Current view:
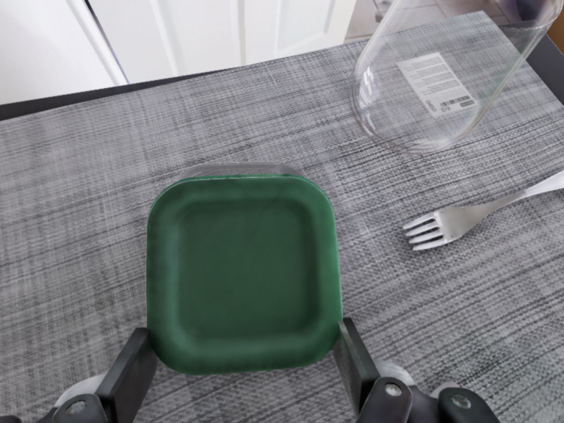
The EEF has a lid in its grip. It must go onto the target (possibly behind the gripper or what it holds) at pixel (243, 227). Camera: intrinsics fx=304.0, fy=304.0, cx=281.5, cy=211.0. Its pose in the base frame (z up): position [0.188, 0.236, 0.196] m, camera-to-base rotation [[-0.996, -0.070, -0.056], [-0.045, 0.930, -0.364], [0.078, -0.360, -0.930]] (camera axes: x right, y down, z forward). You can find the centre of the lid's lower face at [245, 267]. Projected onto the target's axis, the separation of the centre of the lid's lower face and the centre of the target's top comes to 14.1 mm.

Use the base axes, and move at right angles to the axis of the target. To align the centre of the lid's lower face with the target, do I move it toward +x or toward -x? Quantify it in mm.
+x, 3 mm

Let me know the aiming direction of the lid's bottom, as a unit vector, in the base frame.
[0.01, -0.23, -0.97]

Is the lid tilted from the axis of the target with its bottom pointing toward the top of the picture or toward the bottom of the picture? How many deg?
up, 14°

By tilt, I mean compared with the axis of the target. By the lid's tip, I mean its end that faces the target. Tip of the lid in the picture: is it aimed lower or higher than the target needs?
higher

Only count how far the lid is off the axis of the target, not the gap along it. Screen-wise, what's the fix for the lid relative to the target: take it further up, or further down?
Take it further up on the screen.

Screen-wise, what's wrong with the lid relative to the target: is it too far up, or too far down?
It's too far down on the screen.

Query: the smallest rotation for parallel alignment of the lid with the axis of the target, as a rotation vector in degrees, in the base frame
[13, 1, 0]

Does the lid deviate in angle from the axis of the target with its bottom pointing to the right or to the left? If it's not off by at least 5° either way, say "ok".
ok

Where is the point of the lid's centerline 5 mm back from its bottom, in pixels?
[244, 267]

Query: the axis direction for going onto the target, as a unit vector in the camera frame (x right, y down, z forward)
[-0.08, 0.36, 0.93]

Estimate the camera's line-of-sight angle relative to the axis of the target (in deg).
18°

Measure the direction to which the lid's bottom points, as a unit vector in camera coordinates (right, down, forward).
[-0.08, 0.13, 0.99]

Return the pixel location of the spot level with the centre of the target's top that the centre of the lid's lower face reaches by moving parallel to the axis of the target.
[246, 272]
